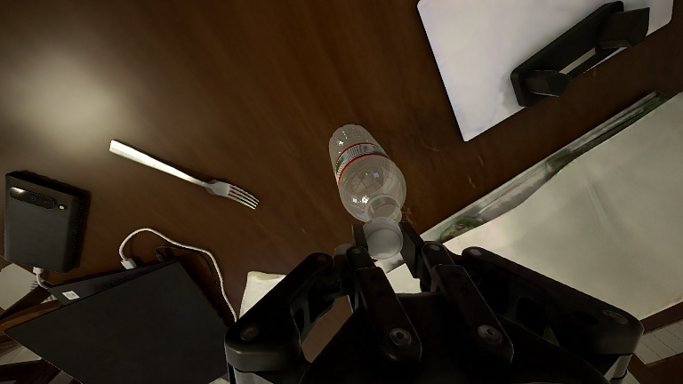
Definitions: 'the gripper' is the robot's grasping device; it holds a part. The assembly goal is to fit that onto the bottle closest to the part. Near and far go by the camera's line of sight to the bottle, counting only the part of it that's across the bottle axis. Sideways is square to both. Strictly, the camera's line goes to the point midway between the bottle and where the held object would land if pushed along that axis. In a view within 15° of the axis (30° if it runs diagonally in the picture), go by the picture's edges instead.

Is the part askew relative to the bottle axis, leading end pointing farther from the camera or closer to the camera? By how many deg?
9° farther
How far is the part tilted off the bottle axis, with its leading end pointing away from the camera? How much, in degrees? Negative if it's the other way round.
9
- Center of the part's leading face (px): (380, 234)
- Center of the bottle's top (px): (386, 218)
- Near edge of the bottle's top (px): (381, 206)
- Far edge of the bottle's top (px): (391, 229)
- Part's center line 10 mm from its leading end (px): (382, 242)
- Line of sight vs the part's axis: 33°
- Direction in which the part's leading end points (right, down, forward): [-0.03, -0.36, 0.93]
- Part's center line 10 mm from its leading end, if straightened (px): (384, 244)
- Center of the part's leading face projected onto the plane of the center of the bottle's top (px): (373, 219)
